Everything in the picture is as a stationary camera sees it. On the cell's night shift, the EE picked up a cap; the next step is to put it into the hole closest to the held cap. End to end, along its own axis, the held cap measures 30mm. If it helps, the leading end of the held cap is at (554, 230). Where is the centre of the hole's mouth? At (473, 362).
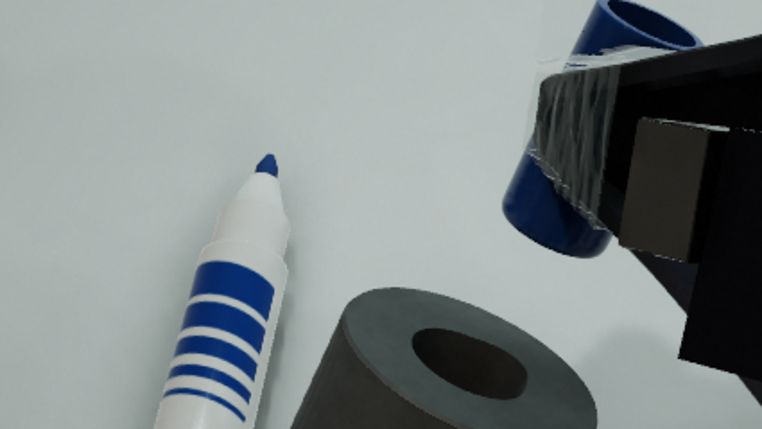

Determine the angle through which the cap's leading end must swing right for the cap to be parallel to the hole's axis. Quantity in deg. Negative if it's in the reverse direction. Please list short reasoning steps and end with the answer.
Leading end at (554, 230)
30 mm back along its center line: (653, 27)
If it were straight, that would be at (654, 27)
The difference has a component of 0.8 px left
At about 8.0 px/mm, that's 0.8 / 8.0 = 0.1 mm
Its back end leans asin(0.1 / 30) = 0° that way
=> 0

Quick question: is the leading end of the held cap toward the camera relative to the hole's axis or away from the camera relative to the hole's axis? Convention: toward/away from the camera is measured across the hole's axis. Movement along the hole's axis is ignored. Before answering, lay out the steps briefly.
Leading end at (554, 230), hole at (473, 362)
Gap along the axis ≈ 19.7 mm
Pushed straight in, it lands at (493, 354)
Its miss has a component of 16.4 px away from the camera
Scale that way ≈ 3.07 px/mm
Offset = 16.4 / 3.07 = 5.3 mm
=> away

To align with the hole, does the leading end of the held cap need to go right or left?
left

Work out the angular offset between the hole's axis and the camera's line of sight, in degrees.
66 degrees

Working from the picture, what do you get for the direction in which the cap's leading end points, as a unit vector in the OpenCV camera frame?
[-0.40, 0.84, 0.36]
